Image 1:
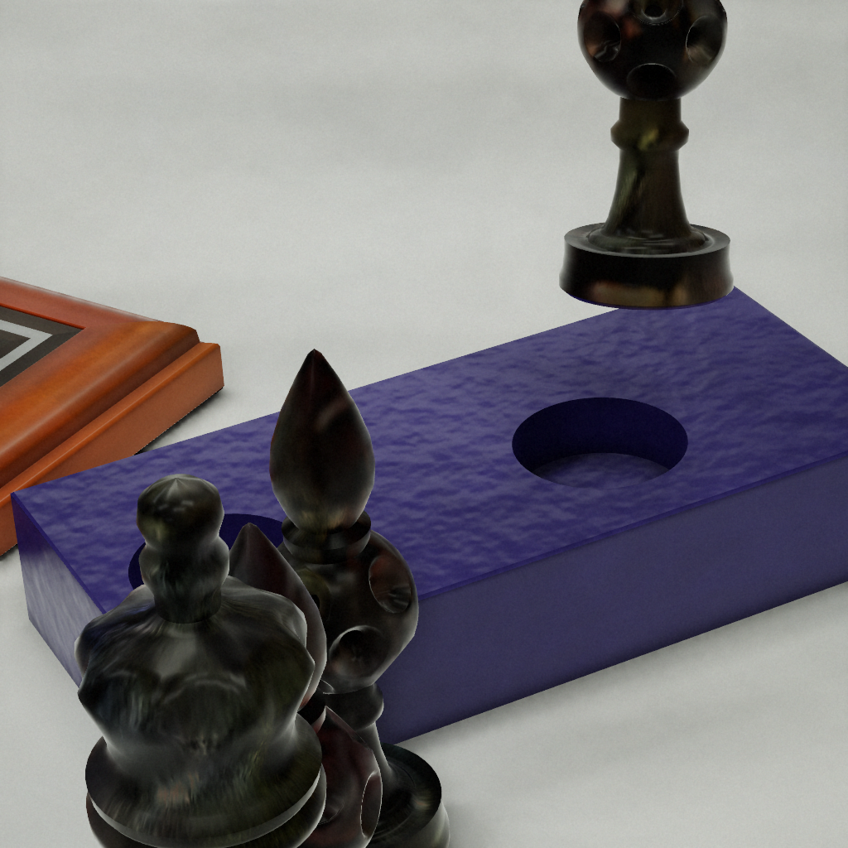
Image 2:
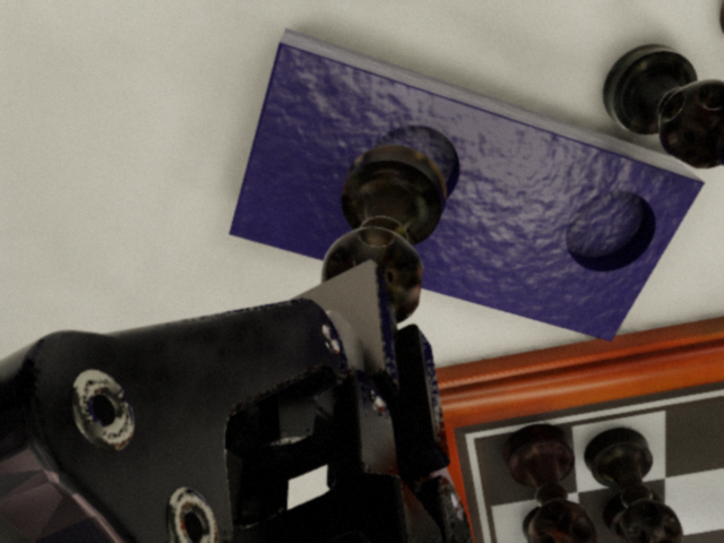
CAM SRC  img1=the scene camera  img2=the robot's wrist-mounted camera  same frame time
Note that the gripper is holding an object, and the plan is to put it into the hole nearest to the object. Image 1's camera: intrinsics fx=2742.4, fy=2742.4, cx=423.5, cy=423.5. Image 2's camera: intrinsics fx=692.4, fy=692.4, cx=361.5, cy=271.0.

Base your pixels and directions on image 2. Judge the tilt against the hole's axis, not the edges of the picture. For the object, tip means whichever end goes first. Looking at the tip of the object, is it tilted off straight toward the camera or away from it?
Toward

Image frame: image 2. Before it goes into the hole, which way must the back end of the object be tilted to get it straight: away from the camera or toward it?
The back end must be tilted 4° toward the camera.

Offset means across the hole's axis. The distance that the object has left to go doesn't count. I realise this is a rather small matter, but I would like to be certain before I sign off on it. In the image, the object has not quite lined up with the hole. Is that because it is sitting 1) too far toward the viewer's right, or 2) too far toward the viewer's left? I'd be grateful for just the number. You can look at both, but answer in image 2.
2

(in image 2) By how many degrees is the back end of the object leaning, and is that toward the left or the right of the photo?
13°, toward the left.

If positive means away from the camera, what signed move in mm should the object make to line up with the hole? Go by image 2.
+6.1 mm
